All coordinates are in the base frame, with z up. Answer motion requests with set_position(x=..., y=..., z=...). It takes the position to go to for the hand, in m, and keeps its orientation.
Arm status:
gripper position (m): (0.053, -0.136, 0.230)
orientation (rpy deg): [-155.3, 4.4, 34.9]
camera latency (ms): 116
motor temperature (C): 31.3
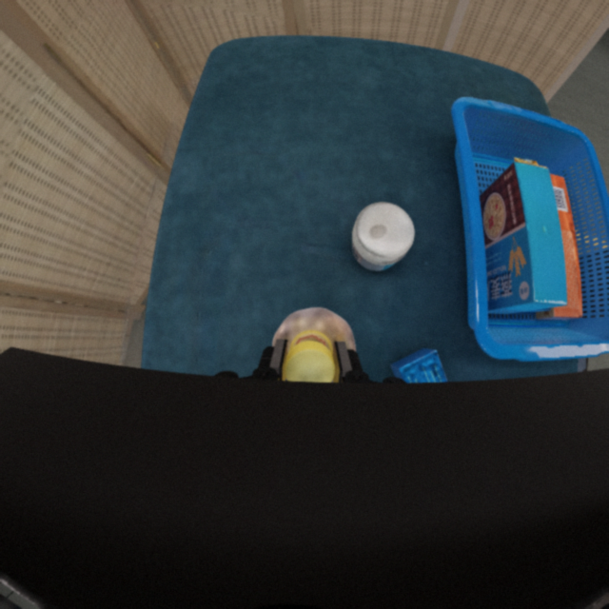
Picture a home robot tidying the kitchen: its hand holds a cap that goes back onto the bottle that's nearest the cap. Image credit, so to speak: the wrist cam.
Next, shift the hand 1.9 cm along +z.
set_position(x=0.053, y=-0.136, z=0.249)

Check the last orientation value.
[-155.3, 4.4, 34.9]
